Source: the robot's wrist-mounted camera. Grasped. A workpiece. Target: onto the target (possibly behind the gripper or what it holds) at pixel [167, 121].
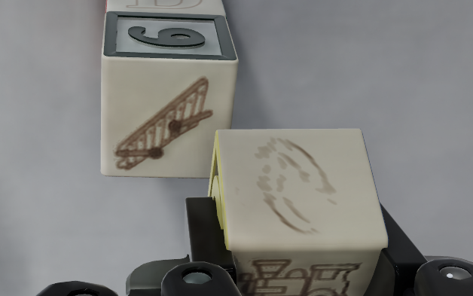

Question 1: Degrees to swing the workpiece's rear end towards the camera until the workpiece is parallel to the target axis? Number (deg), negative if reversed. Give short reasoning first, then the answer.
Leading end at [278, 167]
20 mm back along its center line: [290, 245]
If it were straight, that would be at [295, 220]
The difference has a component of 27.7 px further from the camera
At about 4.0 px/mm, that's 27.7 / 4.0 = 6.9 mm
Its rear end leans asin(6.9 / 20) = 20° that way, so its leading end points nearer to the camera
So: +20
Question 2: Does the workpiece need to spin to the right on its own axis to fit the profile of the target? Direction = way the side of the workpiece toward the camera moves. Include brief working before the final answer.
Across its leading end, its midline runs from [210, 168] to [346, 167]
Matched to the target, that would run from [210, 166] to [345, 168]
So it's rolled about 2° to the left
So: Yes
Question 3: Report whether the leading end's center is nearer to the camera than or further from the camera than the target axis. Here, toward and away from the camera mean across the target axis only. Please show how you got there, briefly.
Leading end at [278, 167], target at [167, 121]
Gap along the axis ≈ 12.0 mm
Pushed straight on, it lands at [270, 141]
Its miss has a component of 40.0 px further from the camera
Scale that way ≈ 3.83 px/mm
Offset = 40.0 / 3.83 = 10.4 mm
So: Further
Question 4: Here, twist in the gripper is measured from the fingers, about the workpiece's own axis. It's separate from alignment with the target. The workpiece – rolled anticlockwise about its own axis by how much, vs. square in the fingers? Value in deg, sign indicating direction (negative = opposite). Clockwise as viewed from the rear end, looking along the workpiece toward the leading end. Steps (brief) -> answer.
Across its leading end, its midline runs from [210, 168] to [346, 167]
Square in the fingers, that would run from [210, 169] to [346, 166]
So it's rolled about 1° clockwise
So: -1
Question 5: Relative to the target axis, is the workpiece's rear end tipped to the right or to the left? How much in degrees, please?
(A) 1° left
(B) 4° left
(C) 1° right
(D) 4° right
B
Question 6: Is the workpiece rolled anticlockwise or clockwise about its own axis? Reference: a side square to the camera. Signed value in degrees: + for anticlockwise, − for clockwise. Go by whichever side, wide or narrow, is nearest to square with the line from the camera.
-14
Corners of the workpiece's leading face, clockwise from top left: [215, 125], [361, 124], [333, 204], [205, 206]
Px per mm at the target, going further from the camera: 3.9
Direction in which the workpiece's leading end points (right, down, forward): [-0.04, -0.80, 0.60]
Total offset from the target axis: 24.5 mm
